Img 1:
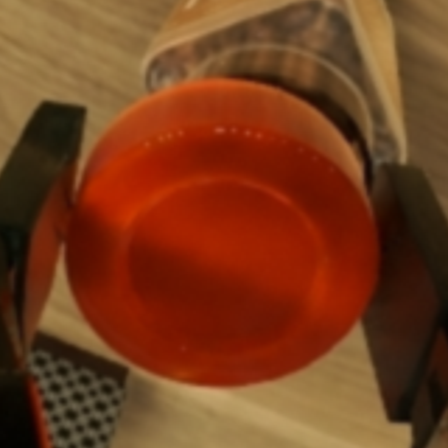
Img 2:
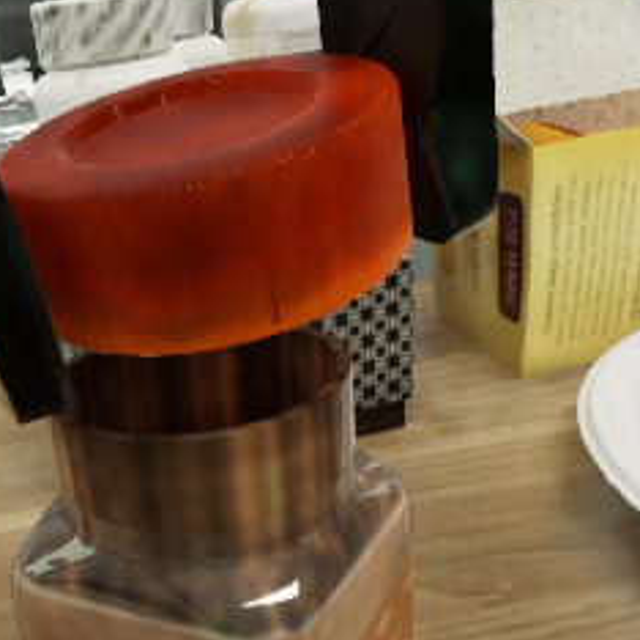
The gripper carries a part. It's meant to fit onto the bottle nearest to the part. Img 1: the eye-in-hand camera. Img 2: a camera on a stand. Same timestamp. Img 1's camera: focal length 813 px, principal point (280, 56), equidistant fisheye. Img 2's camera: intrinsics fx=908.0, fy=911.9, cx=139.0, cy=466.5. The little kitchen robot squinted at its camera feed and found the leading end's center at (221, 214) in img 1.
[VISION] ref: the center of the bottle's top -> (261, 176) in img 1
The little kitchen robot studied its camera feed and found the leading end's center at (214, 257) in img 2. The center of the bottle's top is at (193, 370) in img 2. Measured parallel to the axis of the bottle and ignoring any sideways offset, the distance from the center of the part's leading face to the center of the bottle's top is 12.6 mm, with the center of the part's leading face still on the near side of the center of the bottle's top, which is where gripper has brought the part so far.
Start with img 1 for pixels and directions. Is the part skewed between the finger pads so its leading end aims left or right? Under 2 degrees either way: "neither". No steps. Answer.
neither

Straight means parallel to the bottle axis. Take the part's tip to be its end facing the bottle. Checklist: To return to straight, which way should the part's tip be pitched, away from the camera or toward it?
The tip should be pitched 5° toward the camera.

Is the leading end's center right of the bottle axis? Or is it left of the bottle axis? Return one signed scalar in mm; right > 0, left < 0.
-4.6

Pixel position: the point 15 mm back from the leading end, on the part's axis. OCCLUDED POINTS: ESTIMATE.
(221, 267)

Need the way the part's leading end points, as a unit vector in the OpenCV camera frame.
[-0.06, -0.31, 0.95]

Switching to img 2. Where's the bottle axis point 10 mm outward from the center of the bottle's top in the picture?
(184, 289)

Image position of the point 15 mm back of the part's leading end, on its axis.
(188, 127)

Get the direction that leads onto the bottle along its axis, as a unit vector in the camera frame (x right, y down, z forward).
[0.14, 0.87, 0.46]

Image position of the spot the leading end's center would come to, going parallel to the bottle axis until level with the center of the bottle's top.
(224, 358)

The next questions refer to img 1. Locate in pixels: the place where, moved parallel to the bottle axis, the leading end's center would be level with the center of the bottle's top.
(233, 174)

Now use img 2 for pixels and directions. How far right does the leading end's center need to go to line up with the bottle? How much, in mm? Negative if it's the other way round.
-3.9

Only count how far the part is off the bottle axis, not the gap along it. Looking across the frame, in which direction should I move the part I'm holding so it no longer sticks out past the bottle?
To the left.

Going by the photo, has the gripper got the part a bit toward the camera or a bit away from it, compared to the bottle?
A bit away from the camera, 2.7 mm.
